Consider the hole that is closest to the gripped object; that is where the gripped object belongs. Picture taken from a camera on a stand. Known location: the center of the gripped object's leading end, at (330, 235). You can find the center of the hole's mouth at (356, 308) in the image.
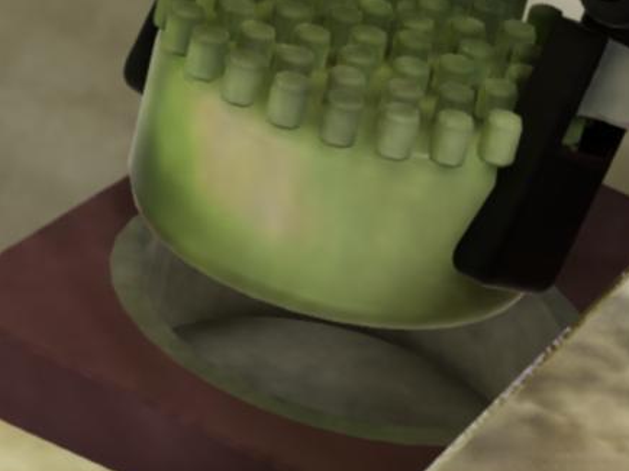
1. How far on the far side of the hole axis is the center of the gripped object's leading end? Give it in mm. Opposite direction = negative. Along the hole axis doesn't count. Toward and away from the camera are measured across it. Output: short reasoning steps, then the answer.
Leading end at (330, 235), hole at (356, 308)
Gap along the axis ≈ 9.1 mm
Pushed straight in, it lands at (316, 290)
Its miss has a component of 7.6 px to the far side
Scale that way ≈ 3.26 px/mm
Offset = 7.6 / 3.26 = 2.3 mm
Answer: +2.3
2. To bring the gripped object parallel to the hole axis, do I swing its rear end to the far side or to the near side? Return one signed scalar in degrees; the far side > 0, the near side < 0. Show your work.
If it were straight, the gripped object would be seen about 63° from end-on
It's seen about 64° from end-on
Its rear end leans 64 - 63 = 1° to the far side, so its leading end points to the near side
Answer: -1
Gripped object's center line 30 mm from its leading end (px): (378, 48)
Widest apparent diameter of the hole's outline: 436 px
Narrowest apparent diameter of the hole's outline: 206 px
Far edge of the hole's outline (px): (380, 213)
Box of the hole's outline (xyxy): [143, 198, 566, 428]
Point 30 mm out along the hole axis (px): (404, 126)
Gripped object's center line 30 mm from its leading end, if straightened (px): (379, 50)
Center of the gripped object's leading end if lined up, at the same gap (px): (370, 253)
